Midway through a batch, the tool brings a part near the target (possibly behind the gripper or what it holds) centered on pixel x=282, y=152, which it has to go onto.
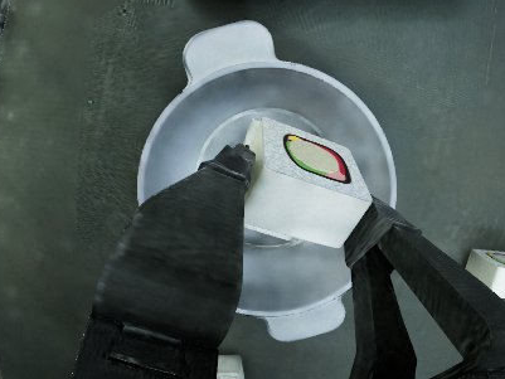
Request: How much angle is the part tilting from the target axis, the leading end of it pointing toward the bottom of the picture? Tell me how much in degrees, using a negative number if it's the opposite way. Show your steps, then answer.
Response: Leading end at (282, 154)
50 mm back along its center line: (294, 230)
If it were straight, that would be at (289, 172)
The difference has a component of 60.7 px toward the bottom of the picture
At about 3.08 px/mm, that's 60.7 / 3.08 = 19.7 mm
Its rear end leans asin(19.7 / 50) = 23° that way, so its leading end points toward the top of the picture
So: -23
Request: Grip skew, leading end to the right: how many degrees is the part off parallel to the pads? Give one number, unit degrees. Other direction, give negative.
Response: -1
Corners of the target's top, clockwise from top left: (252, 118), (325, 142), (311, 185), (238, 163)
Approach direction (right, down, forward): [-0.05, -0.09, 0.99]
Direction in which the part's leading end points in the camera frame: [-0.09, -0.48, 0.87]
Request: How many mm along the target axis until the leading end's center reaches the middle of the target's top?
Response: Unclear from nearly end-on: about 3 to 21 mm. A look from the side would settle it.
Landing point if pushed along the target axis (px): (282, 152)
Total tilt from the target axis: 23°
